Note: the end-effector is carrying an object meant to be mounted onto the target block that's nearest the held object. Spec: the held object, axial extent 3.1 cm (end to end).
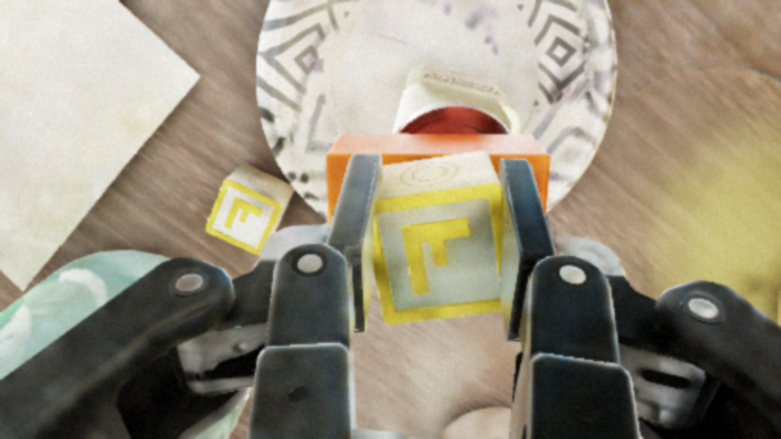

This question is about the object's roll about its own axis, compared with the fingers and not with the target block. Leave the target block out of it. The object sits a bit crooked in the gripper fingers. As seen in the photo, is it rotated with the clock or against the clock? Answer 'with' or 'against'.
against

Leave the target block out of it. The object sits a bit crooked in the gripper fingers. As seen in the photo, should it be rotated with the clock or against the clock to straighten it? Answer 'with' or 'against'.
with

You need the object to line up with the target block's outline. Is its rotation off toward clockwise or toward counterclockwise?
It's off toward counterclockwise.
